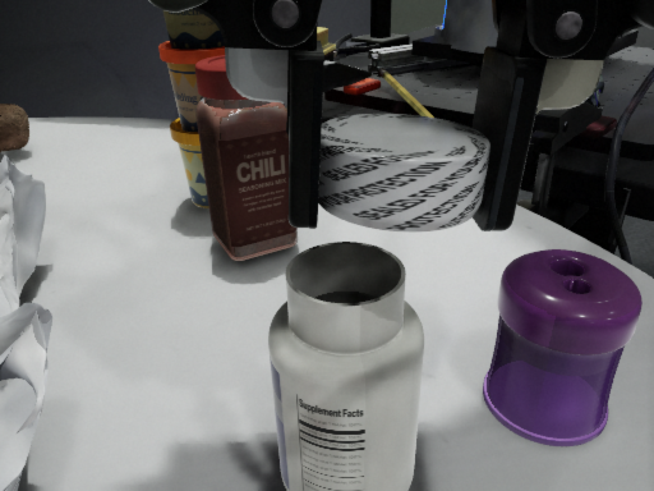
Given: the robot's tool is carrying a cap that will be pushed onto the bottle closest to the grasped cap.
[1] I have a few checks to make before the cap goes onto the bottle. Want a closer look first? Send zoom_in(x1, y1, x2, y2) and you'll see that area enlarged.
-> zoom_in(220, 30, 620, 430)
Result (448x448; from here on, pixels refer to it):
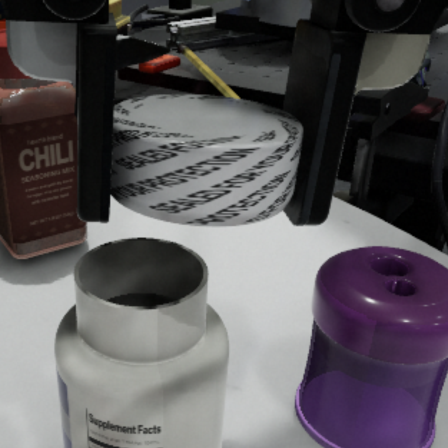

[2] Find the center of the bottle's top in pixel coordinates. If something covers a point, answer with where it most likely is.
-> (140, 270)

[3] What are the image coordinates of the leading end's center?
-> (196, 189)

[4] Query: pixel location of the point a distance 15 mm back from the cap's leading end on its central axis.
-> (203, 121)

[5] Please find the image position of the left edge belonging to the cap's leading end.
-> (106, 184)

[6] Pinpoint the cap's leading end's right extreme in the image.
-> (288, 195)

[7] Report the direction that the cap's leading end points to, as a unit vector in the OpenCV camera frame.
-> [-0.04, 0.89, 0.44]

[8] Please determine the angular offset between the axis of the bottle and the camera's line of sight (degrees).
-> 57.8°

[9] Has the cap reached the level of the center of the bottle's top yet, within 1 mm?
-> no

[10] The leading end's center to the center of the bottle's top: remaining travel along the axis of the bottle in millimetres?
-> 26 mm

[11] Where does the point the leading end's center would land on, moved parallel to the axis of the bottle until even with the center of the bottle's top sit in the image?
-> (192, 290)

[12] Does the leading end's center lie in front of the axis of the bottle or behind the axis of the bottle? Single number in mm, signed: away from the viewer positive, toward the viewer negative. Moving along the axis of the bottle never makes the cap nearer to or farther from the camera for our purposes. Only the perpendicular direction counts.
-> -9

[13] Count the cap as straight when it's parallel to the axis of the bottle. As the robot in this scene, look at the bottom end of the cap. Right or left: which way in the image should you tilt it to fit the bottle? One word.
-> right

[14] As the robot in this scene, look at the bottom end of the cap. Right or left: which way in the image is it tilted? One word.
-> left

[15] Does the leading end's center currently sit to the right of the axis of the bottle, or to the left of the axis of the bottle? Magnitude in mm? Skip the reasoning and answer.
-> right, 13 mm

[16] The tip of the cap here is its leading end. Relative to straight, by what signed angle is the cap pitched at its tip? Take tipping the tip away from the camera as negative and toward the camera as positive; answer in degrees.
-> +3.4°
